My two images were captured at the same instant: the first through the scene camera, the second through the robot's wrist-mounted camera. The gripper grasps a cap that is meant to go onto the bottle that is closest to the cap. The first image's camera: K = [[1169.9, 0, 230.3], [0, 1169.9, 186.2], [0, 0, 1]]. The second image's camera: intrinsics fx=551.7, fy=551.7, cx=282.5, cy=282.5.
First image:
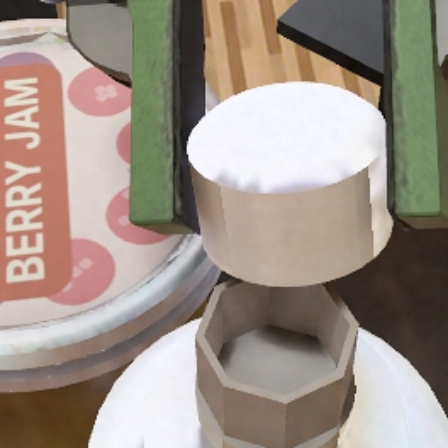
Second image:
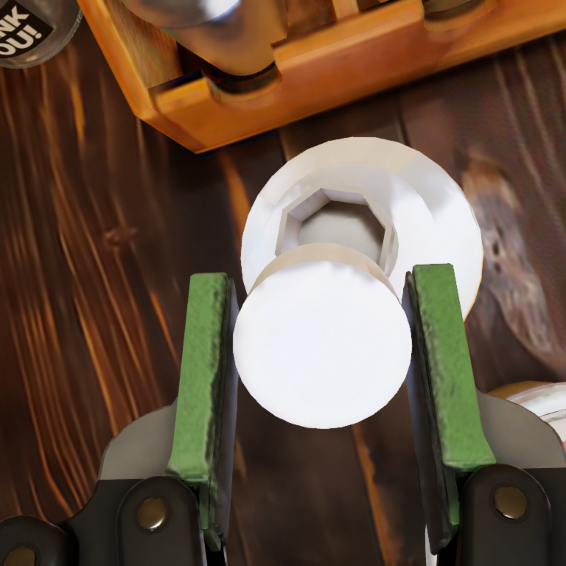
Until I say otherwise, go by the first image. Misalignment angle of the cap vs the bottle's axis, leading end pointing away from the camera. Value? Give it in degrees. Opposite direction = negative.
-16
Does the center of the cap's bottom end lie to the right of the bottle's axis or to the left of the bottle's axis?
Right
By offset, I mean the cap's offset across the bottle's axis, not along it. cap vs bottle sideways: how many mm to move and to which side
2.4 mm, left
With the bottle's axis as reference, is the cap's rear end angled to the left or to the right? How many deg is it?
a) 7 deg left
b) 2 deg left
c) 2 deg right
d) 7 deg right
a
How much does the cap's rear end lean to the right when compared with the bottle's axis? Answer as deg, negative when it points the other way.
-7
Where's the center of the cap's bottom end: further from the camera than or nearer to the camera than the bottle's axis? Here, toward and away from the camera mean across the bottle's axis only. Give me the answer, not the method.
Further
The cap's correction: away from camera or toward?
Toward the camera.
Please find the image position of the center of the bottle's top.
(277, 330)
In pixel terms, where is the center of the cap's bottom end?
(296, 226)
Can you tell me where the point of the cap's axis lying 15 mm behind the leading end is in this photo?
(288, 153)
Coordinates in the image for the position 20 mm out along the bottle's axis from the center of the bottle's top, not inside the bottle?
(280, 260)
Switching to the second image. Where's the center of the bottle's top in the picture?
(331, 240)
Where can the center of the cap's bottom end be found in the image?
(321, 317)
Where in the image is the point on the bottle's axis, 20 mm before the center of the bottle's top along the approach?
(316, 230)
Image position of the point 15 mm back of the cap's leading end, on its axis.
(321, 341)
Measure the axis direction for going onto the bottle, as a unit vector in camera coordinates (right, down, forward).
[0.23, 0.02, 0.97]
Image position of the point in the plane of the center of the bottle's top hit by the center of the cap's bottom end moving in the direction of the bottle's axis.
(326, 316)
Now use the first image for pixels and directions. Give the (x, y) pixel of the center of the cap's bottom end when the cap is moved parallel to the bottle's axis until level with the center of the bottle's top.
(295, 248)
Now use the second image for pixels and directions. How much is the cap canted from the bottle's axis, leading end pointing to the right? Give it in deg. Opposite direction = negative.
-8
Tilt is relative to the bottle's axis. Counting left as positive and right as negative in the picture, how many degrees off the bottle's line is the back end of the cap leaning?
-8°
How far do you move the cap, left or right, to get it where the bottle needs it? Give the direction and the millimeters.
1.3 mm right
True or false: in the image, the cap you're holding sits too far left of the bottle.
True
